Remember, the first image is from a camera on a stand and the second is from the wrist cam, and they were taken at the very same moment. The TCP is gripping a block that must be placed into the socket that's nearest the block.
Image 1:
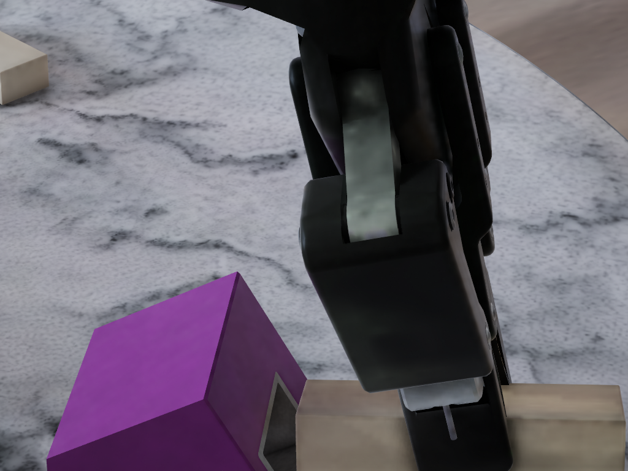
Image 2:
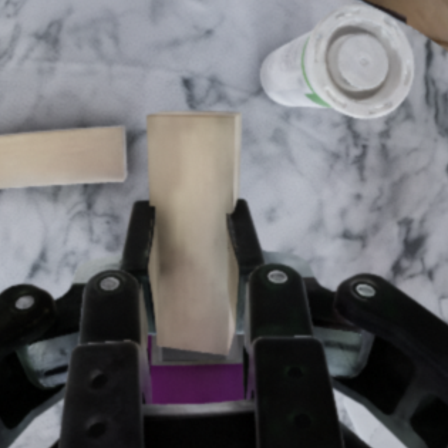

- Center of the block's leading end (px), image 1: (301, 425)
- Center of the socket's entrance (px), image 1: (289, 445)
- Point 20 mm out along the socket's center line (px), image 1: (363, 418)
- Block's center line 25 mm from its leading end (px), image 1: (406, 427)
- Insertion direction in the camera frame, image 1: [-0.88, 0.36, 0.33]
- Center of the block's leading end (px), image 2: (196, 339)
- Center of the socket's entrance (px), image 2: (198, 337)
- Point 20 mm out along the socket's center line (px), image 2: (200, 306)
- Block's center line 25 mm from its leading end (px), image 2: (196, 273)
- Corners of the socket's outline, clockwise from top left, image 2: (158, 316), (234, 314), (239, 359), (158, 361)
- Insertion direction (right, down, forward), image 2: [-0.04, 0.64, 0.77]
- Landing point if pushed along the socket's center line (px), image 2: (196, 346)
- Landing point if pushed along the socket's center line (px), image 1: (282, 432)

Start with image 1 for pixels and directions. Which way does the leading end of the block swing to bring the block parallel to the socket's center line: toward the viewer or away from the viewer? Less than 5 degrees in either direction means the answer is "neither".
Away

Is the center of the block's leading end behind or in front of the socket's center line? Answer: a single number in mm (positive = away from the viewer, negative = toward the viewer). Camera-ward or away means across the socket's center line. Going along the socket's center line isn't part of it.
-1

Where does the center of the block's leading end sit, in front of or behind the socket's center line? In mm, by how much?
1 mm in front

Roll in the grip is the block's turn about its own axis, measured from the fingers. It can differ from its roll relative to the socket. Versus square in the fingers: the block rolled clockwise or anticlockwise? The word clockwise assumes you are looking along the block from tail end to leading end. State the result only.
Clockwise

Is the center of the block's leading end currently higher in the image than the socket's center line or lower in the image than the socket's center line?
Higher

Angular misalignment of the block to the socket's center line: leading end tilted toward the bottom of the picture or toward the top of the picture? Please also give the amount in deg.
21 degrees up

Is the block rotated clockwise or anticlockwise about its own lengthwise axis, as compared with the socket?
Clockwise
